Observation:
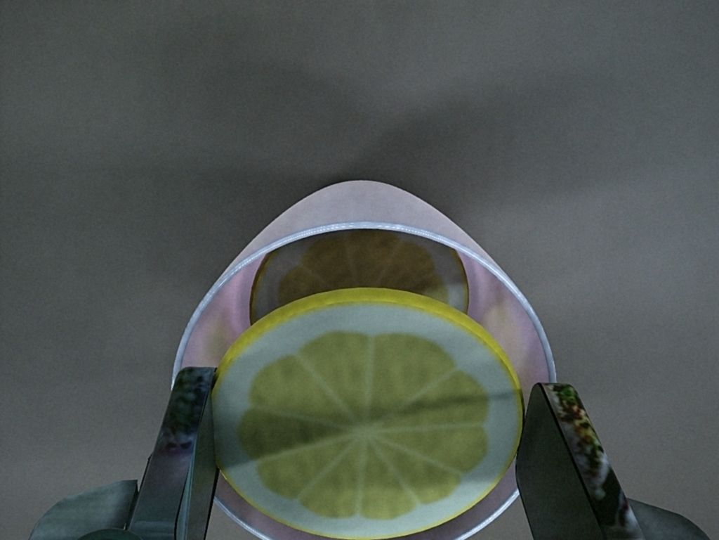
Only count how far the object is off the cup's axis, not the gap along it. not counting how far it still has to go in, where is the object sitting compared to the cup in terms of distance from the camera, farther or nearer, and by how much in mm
nearer, 1.4 mm
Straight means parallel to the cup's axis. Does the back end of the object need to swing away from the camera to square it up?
No
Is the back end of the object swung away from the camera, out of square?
Yes
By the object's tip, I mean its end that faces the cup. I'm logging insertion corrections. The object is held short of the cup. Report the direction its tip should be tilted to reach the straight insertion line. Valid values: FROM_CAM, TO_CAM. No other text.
FROM_CAM
